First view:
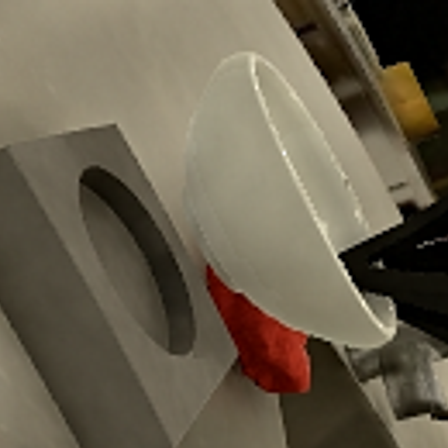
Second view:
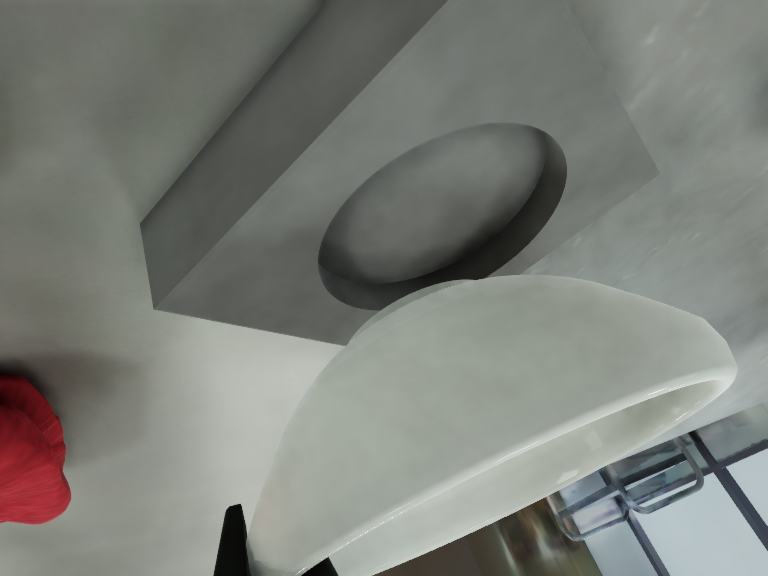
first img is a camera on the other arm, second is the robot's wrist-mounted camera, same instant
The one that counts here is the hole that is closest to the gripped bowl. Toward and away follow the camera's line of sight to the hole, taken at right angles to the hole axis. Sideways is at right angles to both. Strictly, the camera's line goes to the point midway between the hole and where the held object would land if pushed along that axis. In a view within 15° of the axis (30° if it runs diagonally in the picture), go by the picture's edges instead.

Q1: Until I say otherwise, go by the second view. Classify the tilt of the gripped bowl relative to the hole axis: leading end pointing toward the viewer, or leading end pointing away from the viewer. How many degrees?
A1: 0°
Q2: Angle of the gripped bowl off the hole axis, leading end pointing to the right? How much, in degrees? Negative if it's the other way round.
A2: -1
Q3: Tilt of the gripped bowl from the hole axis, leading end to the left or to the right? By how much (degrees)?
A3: left, 1°
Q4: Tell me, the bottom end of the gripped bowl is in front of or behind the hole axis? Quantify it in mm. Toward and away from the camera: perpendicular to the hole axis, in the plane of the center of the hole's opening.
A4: behind, 2.9 mm
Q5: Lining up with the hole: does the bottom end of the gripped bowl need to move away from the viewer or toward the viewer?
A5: toward
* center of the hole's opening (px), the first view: (141, 259)
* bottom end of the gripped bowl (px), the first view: (214, 238)
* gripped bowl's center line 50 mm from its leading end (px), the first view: (328, 191)
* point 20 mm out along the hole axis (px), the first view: (186, 239)
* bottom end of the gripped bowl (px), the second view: (420, 330)
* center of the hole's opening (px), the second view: (445, 233)
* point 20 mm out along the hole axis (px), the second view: (473, 283)
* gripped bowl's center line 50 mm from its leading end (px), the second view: (503, 495)
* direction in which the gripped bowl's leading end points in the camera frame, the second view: [-0.38, -0.78, 0.50]
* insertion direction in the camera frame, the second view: [-0.35, -0.79, 0.50]
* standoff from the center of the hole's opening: 24.6 mm
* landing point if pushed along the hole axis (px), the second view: (391, 266)
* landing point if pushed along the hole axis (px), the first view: (159, 261)
